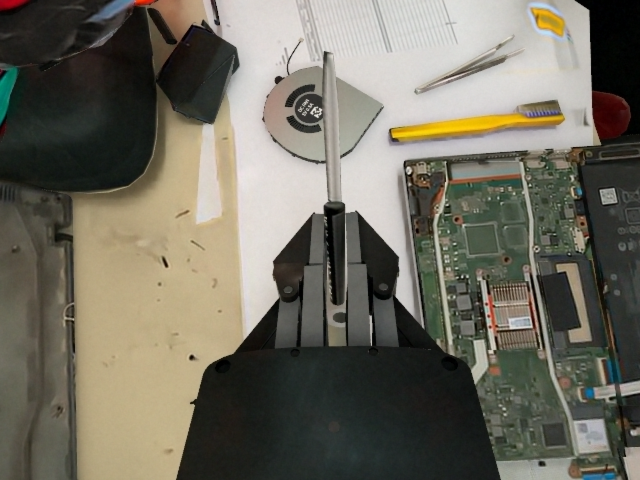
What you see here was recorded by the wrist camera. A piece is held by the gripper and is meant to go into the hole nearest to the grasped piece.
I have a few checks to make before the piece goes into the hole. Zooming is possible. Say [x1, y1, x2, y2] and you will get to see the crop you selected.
[270, 230, 380, 340]
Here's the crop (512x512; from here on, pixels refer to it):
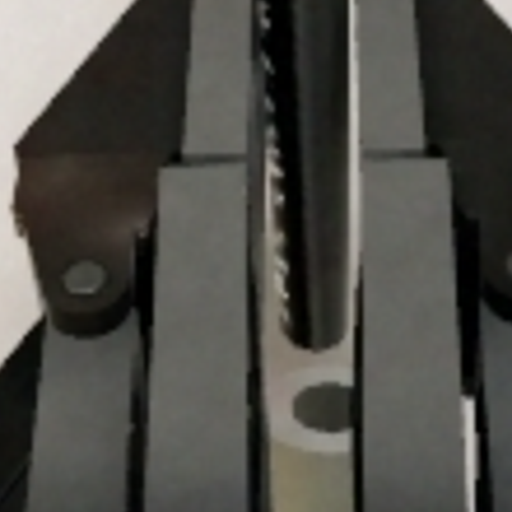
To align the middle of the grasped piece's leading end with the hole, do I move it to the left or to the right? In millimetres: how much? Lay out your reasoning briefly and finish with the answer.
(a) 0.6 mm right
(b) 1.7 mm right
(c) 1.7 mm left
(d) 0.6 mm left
Leading end at [313, 320], hole at [330, 407]
Gap along the axis ≈ 14.1 mm
Pushed straight in, it lands at [317, 409]
Its miss has a component of 12.9 px to the left
Scale that way ≈ 7.42 px/mm
Offset = 12.9 / 7.42 = 1.7 mm
Answer: b
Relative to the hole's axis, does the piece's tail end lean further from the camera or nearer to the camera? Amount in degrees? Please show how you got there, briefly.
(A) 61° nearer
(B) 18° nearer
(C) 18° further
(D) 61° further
If it were straight, the piece would be seen about 58° from end-on
It's seen about 40° from end-on
Its tail end leans 58 - 40 = 18° nearer to the camera, so its leading end points further from the camera
Answer: B
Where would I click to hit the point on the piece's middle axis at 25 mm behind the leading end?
[308, 187]
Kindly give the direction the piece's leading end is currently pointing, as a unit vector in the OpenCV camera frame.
[0.06, 0.75, 0.66]
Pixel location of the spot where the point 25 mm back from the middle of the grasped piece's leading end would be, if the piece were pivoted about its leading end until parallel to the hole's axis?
[307, 150]
